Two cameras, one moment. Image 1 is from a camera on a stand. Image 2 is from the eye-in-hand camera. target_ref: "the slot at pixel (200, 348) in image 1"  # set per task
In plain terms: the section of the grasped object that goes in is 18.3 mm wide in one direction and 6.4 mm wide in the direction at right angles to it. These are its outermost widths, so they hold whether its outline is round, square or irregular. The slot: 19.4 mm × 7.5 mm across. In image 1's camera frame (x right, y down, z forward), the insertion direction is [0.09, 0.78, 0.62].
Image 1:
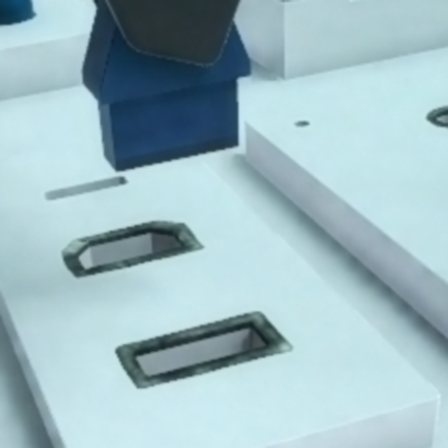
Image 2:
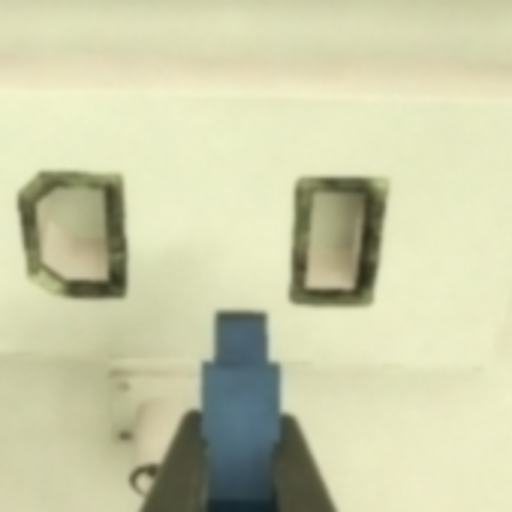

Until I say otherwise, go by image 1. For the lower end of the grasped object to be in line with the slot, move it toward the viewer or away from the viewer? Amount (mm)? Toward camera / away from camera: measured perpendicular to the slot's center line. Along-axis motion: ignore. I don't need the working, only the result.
Toward, 12.8 mm
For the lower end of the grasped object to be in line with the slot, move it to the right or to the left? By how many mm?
Right, 2.2 mm
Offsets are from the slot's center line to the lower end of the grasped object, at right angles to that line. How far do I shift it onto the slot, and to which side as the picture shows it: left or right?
2.2 mm to the right
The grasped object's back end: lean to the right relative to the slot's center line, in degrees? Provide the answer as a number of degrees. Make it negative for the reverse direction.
1
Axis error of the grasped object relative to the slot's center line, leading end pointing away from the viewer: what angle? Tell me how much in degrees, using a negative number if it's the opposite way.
1
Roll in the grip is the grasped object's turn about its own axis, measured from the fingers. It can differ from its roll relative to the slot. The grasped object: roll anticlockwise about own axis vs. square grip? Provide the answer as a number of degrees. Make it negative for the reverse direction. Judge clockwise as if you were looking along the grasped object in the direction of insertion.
0
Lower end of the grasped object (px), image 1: (171,151)
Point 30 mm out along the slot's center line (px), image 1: (187,150)
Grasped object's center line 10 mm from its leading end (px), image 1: (166,79)
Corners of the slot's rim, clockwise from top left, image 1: (131,351), (251,320), (271,344), (146,377)
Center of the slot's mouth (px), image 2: (335,245)
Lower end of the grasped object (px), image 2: (239,362)
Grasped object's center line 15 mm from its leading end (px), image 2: (239,452)
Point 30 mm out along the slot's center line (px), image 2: (341,404)
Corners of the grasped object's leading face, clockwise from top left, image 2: (215,310), (267,311), (262,410), (213,409)
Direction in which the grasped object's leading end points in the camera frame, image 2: [0.05, -0.71, 0.70]
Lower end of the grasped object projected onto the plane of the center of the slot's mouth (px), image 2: (243,232)
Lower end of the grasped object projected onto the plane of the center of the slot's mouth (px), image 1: (183,305)
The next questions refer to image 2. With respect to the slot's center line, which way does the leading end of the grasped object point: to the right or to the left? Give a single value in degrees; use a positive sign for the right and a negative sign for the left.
-1
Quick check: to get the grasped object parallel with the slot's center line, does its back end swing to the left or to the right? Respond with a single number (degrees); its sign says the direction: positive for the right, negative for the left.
-1
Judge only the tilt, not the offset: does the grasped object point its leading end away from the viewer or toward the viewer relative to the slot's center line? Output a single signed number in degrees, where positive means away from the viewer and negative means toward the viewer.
0
